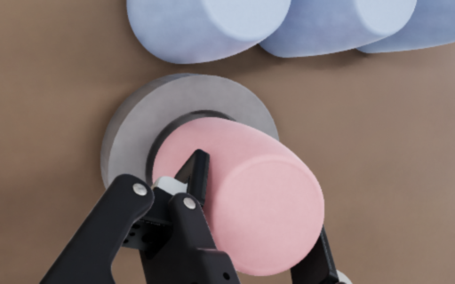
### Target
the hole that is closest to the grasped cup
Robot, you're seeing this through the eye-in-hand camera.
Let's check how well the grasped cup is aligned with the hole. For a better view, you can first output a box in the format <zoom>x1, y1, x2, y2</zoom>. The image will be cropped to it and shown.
<zoom>120, 14, 390, 284</zoom>
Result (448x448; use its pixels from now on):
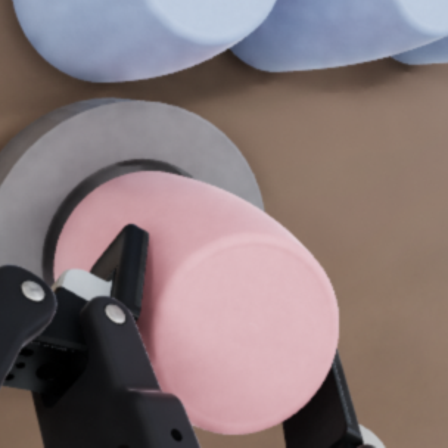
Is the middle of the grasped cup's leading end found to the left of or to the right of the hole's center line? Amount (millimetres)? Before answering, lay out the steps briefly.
Leading end at (149, 265), hole at (138, 255)
Gap along the axis ≈ 14.0 mm
Pushed straight in, it lands at (136, 256)
Its miss has a component of 1.4 px to the left
Scale that way ≈ 2.17 px/mm
Offset = 1.4 / 2.17 = 0.6 mm
Answer: left, 0.6 mm
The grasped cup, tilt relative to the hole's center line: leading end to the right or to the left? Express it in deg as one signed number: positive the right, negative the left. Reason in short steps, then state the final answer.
Leading end at (149, 265)
50 mm back along its center line: (185, 290)
If it were straight, that would be at (206, 304)
The difference has a component of 20.0 px to the left
At about 2.66 px/mm, that's 20.0 / 2.66 = 7.5 mm
Its tail end leans asin(7.5 / 50) = 9° that way, so its leading end points to the right
Answer: 9
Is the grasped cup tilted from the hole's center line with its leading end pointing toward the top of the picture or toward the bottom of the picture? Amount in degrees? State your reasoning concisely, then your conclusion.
Leading end at (149, 265)
50 mm back along its center line: (185, 290)
If it were straight, that would be at (206, 304)
The difference has a component of 16.3 px toward the top of the picture
At about 2.79 px/mm, that's 16.3 / 2.79 = 5.8 mm
Its tail end leans asin(5.8 / 50) = 7° that way, so its leading end points toward the bottom of the picture
Answer: down, 7 degrees
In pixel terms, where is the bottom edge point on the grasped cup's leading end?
(153, 357)
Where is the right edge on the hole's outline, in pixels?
(222, 244)
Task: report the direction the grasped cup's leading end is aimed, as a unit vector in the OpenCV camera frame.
[-0.29, -0.09, 0.95]
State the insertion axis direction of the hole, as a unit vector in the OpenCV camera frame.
[-0.43, -0.19, 0.88]
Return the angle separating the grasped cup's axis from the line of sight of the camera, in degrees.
17 degrees
